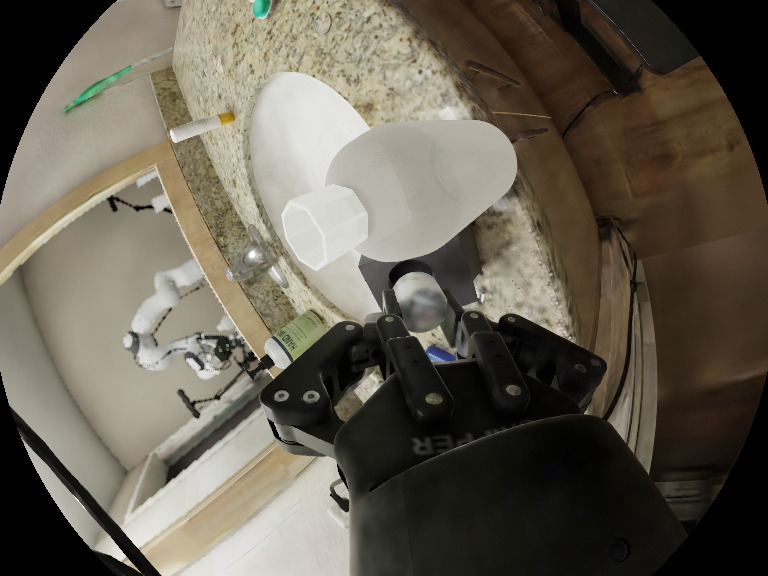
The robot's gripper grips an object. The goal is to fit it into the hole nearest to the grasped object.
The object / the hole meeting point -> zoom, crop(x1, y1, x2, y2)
crop(360, 210, 470, 320)
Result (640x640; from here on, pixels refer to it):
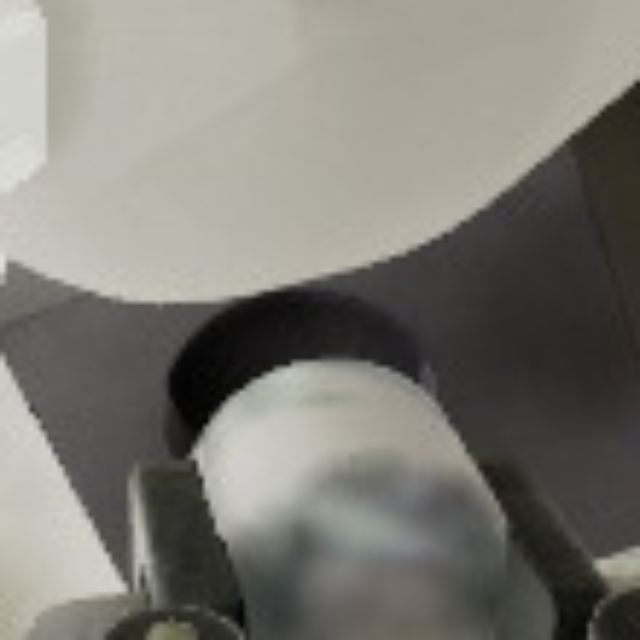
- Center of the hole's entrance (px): (299, 413)
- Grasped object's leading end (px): (324, 490)
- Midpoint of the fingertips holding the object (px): (325, 535)
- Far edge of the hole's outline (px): (313, 528)
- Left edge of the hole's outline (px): (163, 430)
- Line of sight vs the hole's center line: 30°
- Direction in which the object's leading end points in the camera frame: [-0.08, -0.43, 0.90]
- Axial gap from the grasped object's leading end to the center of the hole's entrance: 20 mm
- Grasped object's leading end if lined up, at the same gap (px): (310, 505)
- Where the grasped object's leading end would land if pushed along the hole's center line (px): (312, 399)
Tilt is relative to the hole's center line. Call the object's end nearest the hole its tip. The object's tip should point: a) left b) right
b
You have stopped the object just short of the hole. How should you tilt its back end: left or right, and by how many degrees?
Left, 7°
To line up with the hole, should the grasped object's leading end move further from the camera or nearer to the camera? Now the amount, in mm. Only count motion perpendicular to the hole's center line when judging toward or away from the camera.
2 mm further
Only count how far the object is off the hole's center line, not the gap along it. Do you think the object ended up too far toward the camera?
Yes
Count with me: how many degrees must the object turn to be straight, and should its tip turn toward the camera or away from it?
4 degrees, toward the camera.
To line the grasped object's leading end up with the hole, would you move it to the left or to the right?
Left
